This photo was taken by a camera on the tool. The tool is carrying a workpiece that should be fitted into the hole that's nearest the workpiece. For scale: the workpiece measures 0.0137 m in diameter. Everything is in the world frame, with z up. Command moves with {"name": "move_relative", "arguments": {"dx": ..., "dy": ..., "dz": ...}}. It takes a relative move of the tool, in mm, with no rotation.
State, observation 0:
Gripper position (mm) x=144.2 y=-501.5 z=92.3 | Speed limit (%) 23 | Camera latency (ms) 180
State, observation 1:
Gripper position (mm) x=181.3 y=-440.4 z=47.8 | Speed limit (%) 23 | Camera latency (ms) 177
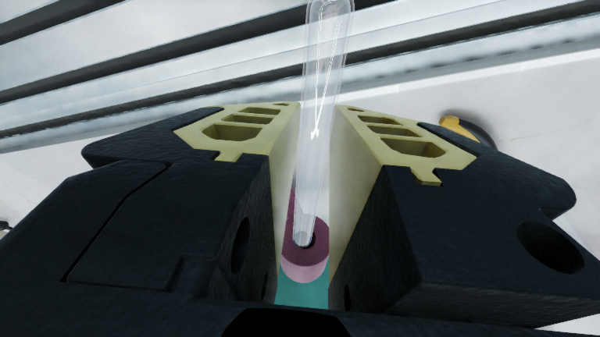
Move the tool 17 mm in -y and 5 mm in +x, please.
{"name": "move_relative", "arguments": {"dx": 5.0, "dy": -17.0, "dz": 0.0}}
